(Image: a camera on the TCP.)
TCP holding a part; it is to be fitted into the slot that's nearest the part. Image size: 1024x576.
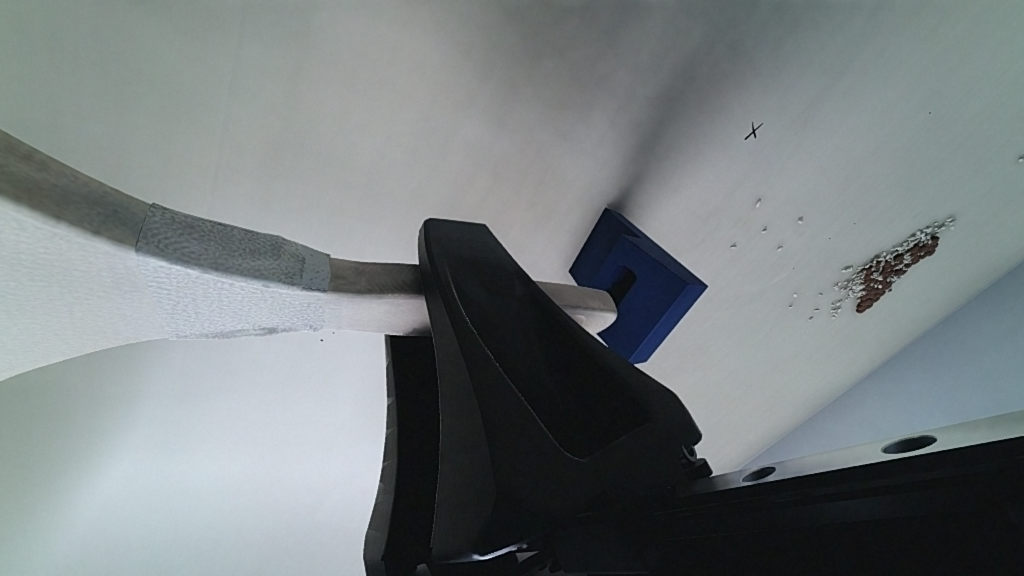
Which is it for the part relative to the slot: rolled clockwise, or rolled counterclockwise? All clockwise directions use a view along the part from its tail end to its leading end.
Clockwise
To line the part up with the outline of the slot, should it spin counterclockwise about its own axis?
Yes
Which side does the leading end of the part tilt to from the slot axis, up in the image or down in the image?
Down
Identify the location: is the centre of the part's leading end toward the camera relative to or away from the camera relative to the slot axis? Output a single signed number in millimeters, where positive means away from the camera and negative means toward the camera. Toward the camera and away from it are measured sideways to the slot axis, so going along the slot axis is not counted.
-4.0
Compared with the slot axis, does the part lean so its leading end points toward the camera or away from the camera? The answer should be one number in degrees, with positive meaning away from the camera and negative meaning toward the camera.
-3
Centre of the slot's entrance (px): (613, 292)
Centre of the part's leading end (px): (603, 317)
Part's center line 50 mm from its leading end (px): (500, 308)
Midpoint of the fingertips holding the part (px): (437, 261)
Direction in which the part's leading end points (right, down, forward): [0.81, 0.11, 0.58]
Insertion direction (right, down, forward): [0.78, 0.03, 0.63]
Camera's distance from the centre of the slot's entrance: 15.8 cm
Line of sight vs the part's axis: 39°
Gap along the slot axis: 12.7 mm
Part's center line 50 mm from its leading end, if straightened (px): (505, 321)
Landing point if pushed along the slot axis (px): (621, 316)
